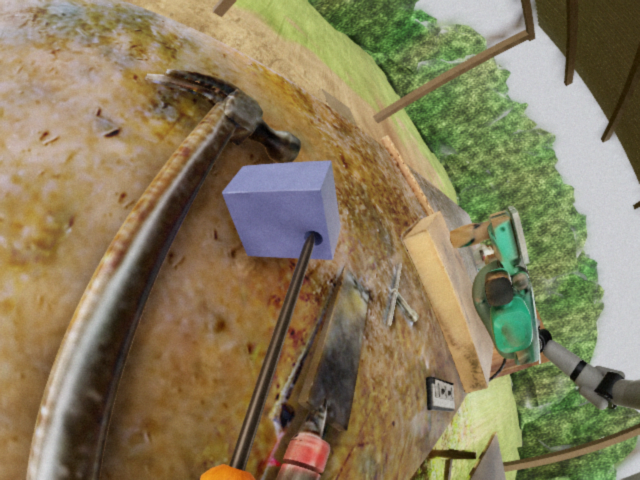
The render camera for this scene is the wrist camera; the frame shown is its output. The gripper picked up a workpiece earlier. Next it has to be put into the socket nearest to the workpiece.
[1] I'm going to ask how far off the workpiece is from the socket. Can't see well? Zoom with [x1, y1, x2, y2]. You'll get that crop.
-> [250, 180, 350, 280]
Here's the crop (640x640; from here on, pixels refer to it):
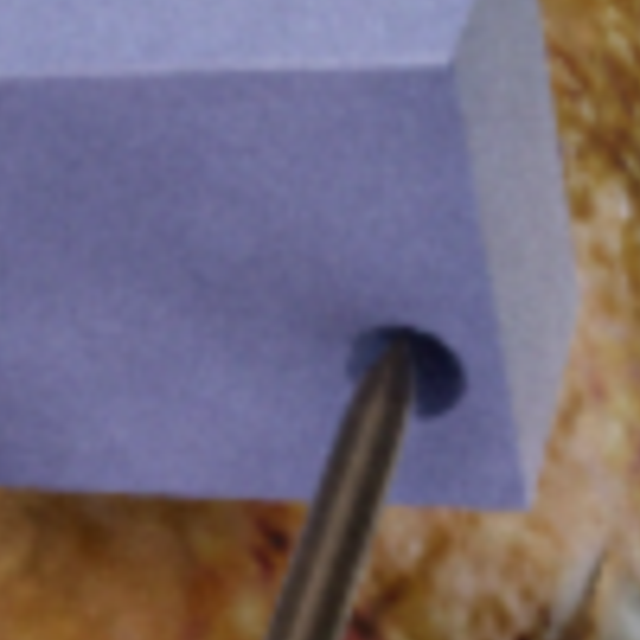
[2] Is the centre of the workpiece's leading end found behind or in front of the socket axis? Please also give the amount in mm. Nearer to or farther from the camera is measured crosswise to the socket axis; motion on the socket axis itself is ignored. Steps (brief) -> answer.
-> Leading end at [403, 338], socket at [404, 373]
Gap along the axis ≈ 0.7 mm
Pushed straight in, it lands at [404, 333]
Its miss has a component of 38.0 px toward the viewer
Scale that way ≈ 8.04 px/mm
Offset = 38.0 / 8.04 = 4.7 mm
Answer: In front, 4.7 mm
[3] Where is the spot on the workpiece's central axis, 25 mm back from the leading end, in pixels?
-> [335, 542]
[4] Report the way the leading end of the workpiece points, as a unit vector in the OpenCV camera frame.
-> [0.20, -0.67, 0.72]
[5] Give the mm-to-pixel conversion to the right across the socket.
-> 11.0
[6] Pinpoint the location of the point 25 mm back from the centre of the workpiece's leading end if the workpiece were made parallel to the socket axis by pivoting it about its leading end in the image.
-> [334, 543]
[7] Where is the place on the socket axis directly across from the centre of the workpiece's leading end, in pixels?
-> [402, 378]
